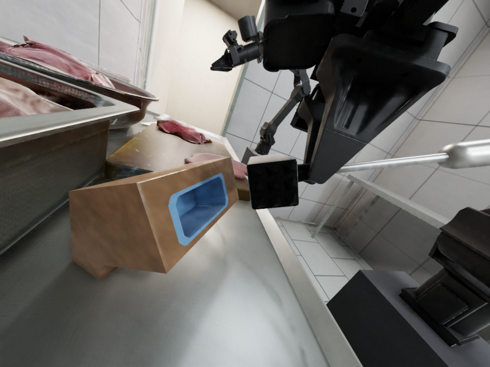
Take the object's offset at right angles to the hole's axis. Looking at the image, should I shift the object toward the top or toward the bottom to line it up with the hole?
Shift it toward the bottom of the image.

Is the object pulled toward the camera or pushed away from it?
pushed

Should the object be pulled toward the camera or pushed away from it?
pulled

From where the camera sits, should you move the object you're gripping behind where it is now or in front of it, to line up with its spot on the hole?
In front

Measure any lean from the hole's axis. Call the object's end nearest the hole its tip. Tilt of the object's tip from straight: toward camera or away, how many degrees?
Toward, 15°

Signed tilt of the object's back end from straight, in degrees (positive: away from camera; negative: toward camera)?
+15°

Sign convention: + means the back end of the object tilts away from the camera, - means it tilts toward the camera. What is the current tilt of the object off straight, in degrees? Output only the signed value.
+15
